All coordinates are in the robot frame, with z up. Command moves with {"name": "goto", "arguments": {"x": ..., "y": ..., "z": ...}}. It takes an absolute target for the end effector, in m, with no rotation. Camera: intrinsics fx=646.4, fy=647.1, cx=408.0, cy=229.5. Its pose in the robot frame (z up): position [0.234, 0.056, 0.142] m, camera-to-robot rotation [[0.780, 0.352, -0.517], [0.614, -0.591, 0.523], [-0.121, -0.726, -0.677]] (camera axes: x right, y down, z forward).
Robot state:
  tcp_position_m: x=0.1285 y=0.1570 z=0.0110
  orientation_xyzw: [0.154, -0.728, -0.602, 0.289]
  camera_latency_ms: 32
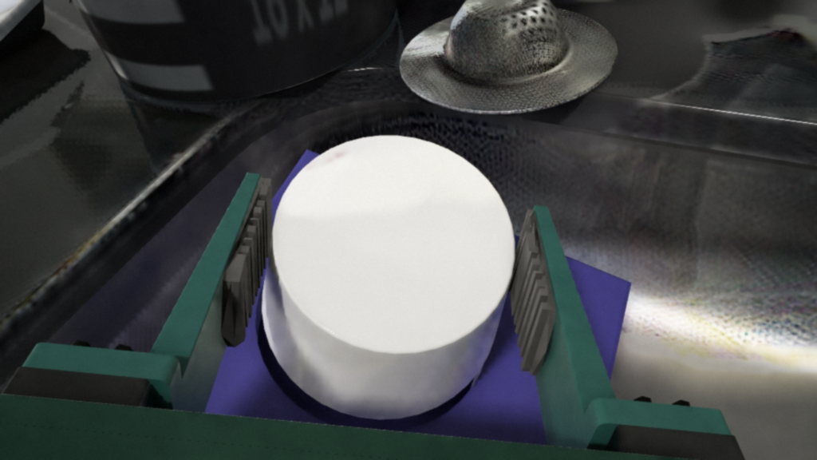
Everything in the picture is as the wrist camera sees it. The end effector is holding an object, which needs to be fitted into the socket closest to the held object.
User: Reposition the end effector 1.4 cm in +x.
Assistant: {"name": "goto", "arguments": {"x": 0.1425, "y": 0.1570, "z": 0.0110}}
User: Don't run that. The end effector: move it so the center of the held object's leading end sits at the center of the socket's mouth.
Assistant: {"name": "goto", "arguments": {"x": 0.1238, "y": 0.1562, "z": -0.0001}}
